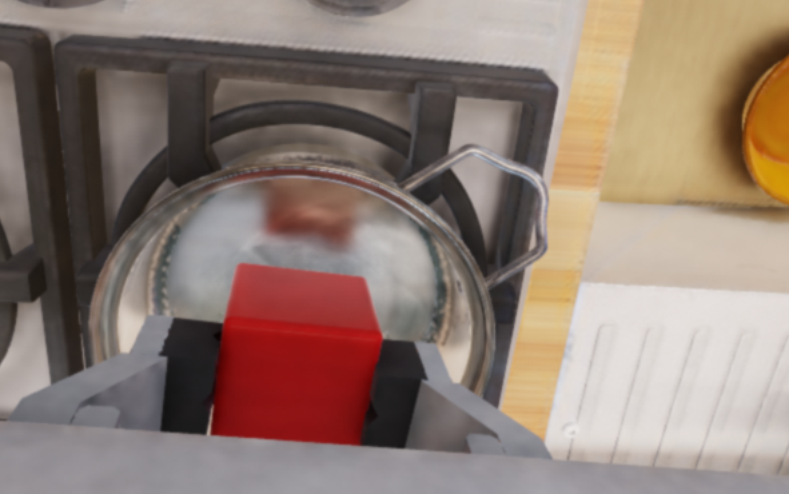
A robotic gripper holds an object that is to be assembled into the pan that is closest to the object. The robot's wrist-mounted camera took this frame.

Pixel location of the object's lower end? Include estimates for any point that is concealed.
[294, 326]
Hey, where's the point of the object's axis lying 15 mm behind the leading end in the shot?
[294, 359]
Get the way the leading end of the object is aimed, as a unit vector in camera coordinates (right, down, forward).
[-0.14, -0.32, 0.94]
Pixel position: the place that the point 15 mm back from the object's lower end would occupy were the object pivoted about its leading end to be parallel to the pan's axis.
[288, 363]
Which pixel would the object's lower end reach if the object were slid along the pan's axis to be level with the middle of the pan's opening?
[295, 315]
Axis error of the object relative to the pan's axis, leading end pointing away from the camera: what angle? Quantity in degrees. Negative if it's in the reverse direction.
4
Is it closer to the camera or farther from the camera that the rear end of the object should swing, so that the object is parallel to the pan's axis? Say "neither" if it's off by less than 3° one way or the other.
Farther
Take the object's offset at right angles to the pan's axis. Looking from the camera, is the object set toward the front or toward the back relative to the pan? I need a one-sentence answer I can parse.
It is set toward the front.
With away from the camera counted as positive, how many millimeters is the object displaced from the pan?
-11 mm
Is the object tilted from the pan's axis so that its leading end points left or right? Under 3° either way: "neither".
Left
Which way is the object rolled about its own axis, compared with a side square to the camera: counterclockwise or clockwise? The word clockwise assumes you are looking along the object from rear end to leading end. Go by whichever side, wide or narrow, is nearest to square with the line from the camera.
Clockwise
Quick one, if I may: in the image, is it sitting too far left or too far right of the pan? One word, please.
left
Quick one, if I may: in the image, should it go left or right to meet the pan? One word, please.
right
